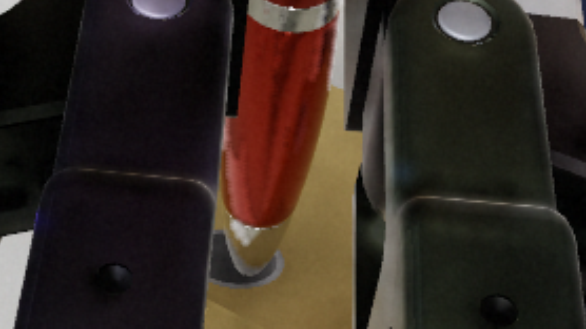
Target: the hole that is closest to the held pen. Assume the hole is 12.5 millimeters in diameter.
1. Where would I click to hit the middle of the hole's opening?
(233, 257)

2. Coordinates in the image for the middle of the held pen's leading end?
(248, 265)

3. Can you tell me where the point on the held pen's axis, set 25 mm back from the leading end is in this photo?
(266, 150)

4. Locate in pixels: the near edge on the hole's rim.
(229, 283)

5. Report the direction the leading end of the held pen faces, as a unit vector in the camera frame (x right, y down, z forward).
[-0.10, 0.73, 0.67]

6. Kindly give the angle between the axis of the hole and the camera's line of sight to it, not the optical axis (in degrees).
56

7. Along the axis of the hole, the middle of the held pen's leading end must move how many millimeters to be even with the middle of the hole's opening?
1.3 mm

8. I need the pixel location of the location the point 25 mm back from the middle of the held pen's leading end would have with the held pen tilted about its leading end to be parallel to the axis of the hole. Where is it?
(270, 109)

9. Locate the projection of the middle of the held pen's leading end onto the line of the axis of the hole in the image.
(234, 249)

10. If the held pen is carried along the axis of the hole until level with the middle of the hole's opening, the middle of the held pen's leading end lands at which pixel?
(247, 273)

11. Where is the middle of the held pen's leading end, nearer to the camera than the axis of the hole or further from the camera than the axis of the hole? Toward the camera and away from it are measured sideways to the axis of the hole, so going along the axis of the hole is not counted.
Nearer

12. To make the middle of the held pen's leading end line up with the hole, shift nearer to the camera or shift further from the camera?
Further

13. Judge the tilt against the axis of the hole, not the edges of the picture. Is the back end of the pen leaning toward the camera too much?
Yes

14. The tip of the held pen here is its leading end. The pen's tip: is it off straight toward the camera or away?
Away, by 20°.

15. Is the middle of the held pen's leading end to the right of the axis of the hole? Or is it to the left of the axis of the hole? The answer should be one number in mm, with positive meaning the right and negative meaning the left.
2.3
